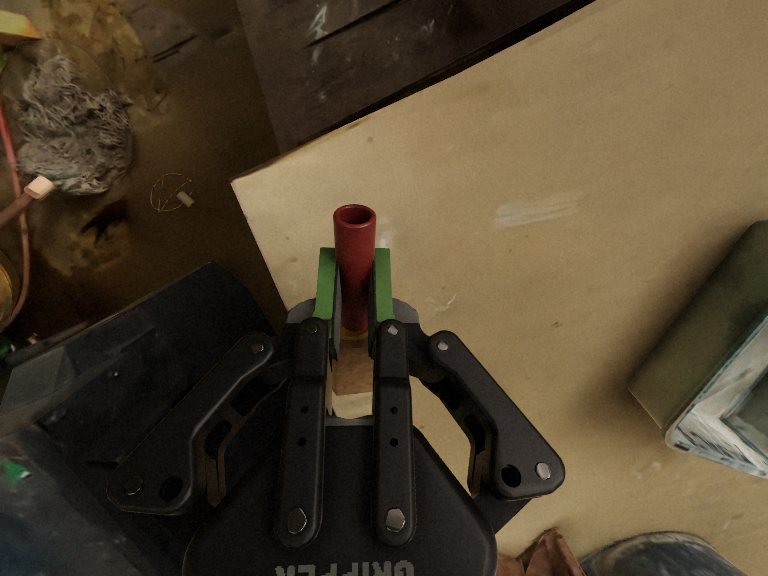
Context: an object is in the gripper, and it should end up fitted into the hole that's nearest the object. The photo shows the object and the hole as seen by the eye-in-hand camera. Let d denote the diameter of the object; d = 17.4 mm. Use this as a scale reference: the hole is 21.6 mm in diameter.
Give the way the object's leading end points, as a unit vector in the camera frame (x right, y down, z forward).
[-0.06, 0.71, 0.70]

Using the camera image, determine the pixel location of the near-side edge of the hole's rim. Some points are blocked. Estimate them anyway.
[352, 336]

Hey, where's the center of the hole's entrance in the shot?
[352, 321]

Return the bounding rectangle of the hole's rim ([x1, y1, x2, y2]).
[332, 307, 371, 336]

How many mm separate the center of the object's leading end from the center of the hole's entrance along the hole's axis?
2 mm

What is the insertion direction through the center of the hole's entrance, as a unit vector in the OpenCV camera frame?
[-0.07, 0.76, 0.65]

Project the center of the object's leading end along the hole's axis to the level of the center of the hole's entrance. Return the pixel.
[355, 321]

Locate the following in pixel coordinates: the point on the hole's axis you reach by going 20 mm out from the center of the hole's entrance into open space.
[352, 294]

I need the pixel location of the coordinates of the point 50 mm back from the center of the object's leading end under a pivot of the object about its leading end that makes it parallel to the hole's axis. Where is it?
[355, 241]

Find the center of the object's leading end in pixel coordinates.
[355, 319]

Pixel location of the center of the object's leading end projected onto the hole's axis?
[352, 319]

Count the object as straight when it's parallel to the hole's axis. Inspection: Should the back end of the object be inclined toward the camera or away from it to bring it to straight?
The back end should be inclined 4° away from the camera.

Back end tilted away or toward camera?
toward
